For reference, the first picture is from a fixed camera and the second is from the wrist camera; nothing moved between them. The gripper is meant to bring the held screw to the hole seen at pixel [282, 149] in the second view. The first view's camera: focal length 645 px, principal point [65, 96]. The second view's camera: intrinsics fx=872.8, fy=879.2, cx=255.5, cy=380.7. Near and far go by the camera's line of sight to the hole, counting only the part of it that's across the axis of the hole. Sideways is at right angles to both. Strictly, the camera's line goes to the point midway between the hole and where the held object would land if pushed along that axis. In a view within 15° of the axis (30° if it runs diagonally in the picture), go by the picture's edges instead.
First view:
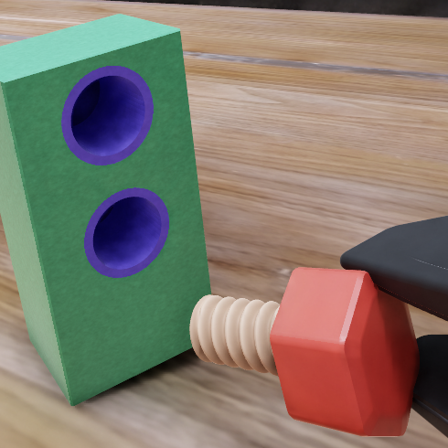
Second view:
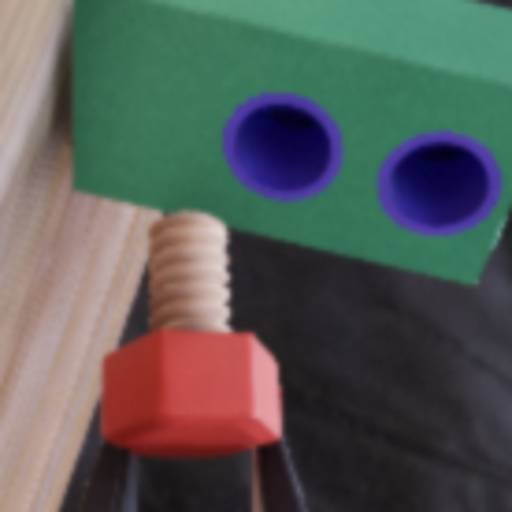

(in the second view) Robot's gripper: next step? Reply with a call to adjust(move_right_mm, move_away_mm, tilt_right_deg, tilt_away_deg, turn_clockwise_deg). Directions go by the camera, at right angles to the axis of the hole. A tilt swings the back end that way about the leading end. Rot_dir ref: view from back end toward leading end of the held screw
adjust(10.9, -4.1, -18, -22, 0)
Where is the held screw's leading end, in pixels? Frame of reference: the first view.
[205, 327]
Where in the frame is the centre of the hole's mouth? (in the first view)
[127, 233]
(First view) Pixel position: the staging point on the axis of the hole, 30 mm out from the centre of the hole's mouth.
[212, 306]
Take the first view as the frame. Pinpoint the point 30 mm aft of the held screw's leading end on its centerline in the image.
[361, 350]
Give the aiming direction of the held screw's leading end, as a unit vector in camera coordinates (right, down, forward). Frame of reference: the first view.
[-0.65, 0.14, 0.74]
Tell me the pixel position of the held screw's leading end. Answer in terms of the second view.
[187, 227]
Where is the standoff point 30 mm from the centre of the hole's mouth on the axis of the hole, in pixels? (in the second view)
[252, 261]
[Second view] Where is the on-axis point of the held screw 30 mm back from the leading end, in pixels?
[192, 413]
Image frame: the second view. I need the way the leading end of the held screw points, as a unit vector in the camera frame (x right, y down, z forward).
[-0.05, -0.95, 0.31]
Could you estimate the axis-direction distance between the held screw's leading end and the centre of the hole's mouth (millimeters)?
22.2 mm
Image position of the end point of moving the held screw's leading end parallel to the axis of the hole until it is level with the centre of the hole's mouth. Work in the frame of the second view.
[215, 148]
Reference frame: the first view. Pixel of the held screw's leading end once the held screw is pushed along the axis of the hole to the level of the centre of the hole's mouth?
[146, 272]
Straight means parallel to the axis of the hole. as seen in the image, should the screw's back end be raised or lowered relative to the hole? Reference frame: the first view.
it should be lowered.
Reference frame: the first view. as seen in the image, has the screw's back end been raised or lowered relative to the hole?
it's been raised.
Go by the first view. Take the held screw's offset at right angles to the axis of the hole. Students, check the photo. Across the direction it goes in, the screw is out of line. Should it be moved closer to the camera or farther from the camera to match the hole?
Closer
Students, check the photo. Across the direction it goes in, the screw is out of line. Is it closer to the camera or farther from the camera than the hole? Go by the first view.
Farther
